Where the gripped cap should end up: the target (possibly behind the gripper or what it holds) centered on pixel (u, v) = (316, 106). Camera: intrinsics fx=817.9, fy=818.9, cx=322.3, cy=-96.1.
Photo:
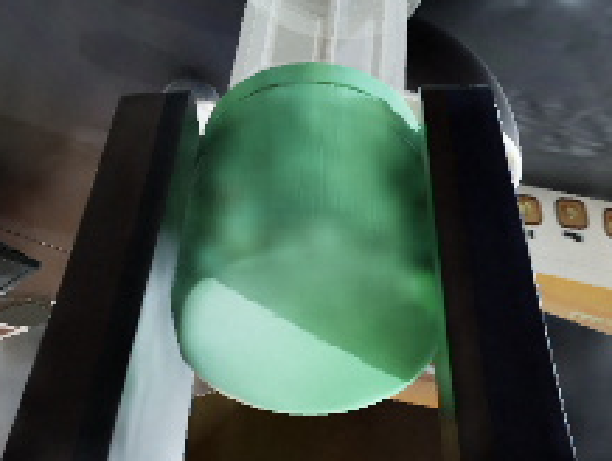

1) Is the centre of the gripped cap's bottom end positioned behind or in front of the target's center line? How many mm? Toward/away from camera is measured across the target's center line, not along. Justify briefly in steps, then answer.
Leading end at [311, 149], target at [316, 106]
Gap along the axis ≈ 5.1 mm
Pushed straight on, it lands at [316, 109]
Its miss has a component of 2.1 px away from the viewer
Scale that way ≈ 4.36 px/mm
Offset = 2.1 / 4.36 = 0.5 mm
Answer: behind, 0.5 mm
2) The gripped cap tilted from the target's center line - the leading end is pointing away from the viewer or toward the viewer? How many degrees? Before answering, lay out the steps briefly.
If it were straight, the gripped cap would be seen about 63° from end-on
It's seen about 43° from end-on
Its back end leans 63 - 43 = 20° toward the viewer, so its leading end points away from the viewer
Answer: away, 20°
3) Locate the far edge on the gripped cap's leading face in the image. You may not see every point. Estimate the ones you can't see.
[304, 229]
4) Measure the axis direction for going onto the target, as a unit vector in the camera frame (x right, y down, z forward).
[0.10, -0.72, 0.69]
